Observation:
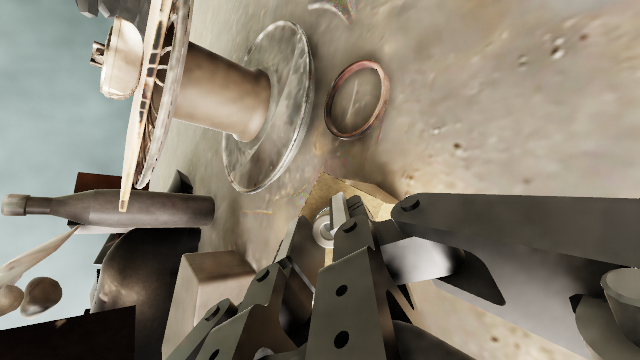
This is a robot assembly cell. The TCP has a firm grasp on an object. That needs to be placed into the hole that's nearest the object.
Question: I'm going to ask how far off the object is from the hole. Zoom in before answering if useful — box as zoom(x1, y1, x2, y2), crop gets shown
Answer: zoom(280, 190, 380, 290)
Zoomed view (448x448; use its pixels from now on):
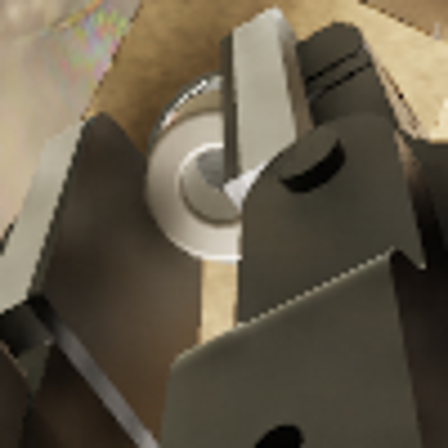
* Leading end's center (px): (230, 158)
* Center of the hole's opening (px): (243, 164)
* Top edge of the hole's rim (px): (242, 73)
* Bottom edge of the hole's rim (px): (244, 257)
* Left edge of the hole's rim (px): (153, 164)
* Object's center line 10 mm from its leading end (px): (220, 184)
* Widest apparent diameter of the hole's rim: 184 px
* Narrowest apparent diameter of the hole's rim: 179 px
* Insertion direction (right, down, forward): [0.06, 0.14, 0.99]
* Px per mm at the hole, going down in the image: 8.4
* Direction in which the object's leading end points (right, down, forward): [0.16, -0.09, 0.98]
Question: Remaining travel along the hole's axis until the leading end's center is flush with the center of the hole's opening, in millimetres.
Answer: Hard to tell when looking along the axis: about 0 to 11 mm. A look from the side would help.
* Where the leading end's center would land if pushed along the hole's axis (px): (230, 155)
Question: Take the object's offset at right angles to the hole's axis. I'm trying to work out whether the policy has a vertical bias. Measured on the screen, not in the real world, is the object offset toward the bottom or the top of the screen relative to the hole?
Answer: Top
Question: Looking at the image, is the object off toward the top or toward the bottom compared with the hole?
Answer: It's off toward the top of the image.
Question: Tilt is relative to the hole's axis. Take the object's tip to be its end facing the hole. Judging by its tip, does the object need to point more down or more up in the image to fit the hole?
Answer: down
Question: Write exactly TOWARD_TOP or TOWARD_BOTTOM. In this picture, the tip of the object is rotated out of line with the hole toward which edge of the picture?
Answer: TOWARD_TOP
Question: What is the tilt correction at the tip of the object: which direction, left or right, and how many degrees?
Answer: Left, 6°
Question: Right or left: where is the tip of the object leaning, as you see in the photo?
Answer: right
